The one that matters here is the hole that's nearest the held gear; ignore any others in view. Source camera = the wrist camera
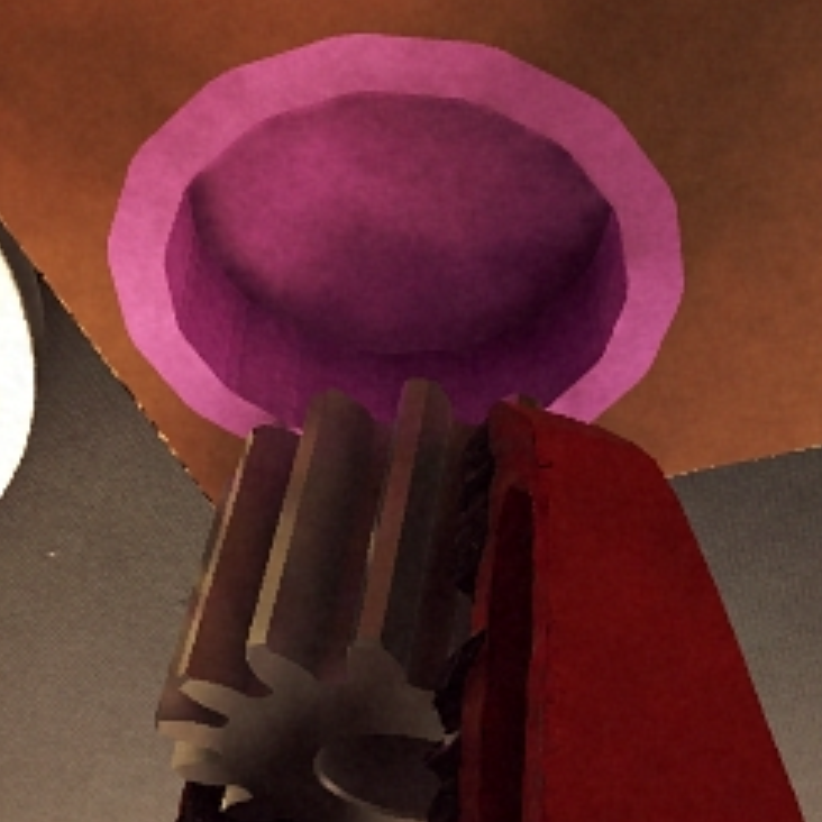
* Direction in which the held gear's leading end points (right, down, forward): [0.15, -0.80, 0.58]
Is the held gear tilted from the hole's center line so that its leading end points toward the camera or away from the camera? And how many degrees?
Toward, 2 deg
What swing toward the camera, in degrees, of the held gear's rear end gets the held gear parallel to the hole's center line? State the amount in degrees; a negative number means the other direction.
2
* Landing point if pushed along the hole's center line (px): [449, 348]
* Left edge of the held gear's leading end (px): [226, 504]
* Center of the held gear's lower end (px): [449, 532]
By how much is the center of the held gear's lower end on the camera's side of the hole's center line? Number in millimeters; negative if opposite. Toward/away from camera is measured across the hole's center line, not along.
-7.4
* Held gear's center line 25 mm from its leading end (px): [409, 777]
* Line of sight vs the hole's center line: 42 deg
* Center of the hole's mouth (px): [396, 293]
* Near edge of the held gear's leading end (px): [455, 377]
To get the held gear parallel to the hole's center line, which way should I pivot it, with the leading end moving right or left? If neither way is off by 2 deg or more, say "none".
Left
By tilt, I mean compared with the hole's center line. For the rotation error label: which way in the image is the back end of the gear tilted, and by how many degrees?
Left, 7°
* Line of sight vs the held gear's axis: 54 deg
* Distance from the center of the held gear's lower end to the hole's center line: 9.3 mm
